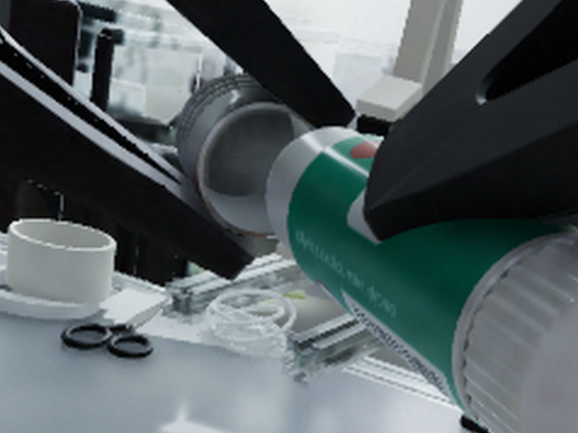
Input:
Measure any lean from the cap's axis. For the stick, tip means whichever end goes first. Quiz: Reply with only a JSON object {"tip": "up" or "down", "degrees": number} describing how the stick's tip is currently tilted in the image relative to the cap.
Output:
{"tip": "down", "degrees": 3}
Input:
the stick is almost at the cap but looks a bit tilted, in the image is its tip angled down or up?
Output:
its tip is angled down.
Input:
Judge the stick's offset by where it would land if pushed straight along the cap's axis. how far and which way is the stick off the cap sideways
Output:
3.7 mm right
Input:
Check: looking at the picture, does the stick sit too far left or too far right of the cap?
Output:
Too far right
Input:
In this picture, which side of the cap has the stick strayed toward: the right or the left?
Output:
It has strayed toward the right.
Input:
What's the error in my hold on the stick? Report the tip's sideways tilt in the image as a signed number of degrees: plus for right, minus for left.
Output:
-4°
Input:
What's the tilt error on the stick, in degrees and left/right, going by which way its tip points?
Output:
4° left
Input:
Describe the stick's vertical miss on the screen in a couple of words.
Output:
Too far up
